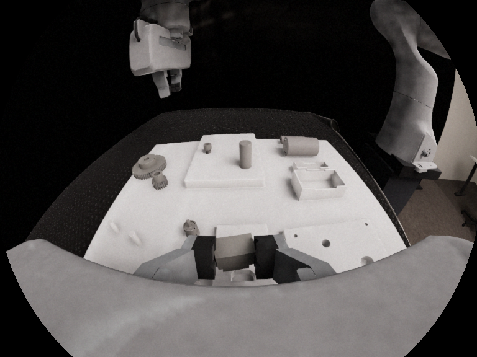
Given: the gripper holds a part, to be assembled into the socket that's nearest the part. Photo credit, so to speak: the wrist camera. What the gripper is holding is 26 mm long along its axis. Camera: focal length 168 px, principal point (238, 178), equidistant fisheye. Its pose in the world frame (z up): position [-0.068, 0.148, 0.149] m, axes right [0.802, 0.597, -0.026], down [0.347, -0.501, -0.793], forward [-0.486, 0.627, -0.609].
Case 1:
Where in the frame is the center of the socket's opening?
(242, 275)

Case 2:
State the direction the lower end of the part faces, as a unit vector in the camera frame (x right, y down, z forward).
[0.01, 0.79, 0.61]

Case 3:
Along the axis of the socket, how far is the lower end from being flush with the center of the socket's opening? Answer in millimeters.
Unclear at this size: about 29 to 44 mm. A closer look would help.

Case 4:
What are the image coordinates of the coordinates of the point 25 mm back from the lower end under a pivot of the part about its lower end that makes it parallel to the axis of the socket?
(233, 246)

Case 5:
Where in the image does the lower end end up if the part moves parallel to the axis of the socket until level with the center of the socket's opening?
(236, 279)

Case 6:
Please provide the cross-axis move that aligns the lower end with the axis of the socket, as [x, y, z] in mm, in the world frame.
[2.0, 5.4, 0.0]

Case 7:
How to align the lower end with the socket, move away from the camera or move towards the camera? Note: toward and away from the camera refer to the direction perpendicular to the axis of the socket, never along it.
Away

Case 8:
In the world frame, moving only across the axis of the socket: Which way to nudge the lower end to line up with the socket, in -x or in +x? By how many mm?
+x, 2 mm

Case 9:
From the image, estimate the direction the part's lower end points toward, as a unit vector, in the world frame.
[-0.02, -0.01, -1.00]

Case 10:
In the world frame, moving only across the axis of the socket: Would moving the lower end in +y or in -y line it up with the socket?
+y

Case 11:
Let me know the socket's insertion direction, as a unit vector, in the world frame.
[0.00, 0.00, -1.00]

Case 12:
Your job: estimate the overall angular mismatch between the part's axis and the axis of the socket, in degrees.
1.1°
